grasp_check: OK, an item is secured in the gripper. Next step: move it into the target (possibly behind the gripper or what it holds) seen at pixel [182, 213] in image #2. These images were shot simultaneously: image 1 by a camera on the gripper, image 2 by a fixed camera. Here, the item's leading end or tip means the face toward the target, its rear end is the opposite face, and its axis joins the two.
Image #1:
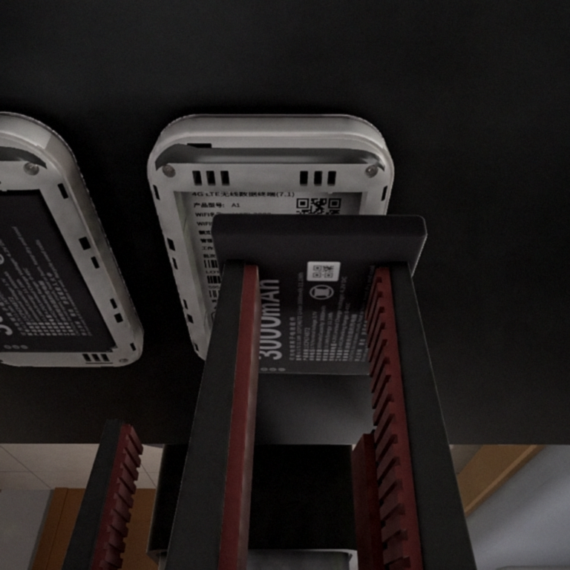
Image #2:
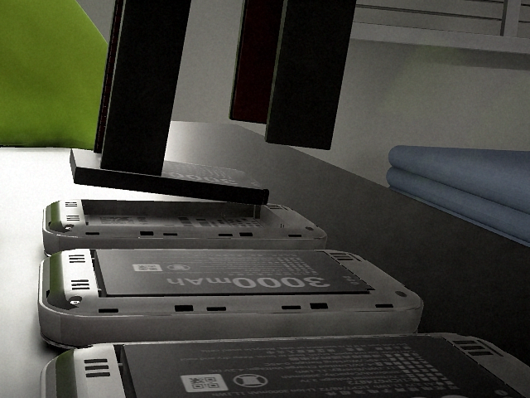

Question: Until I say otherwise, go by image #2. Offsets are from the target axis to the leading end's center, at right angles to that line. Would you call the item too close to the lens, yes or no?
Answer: No

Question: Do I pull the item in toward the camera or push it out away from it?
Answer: Pull it in toward the camera, 11 mm.

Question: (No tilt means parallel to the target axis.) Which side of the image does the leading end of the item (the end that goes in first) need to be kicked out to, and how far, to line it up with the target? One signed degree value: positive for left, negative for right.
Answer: -6°

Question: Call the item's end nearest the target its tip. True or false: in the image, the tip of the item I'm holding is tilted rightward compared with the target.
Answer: False

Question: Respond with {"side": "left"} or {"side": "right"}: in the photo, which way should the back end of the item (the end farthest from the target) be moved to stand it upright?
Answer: {"side": "left"}

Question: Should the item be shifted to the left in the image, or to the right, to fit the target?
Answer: It should be shifted to the right.
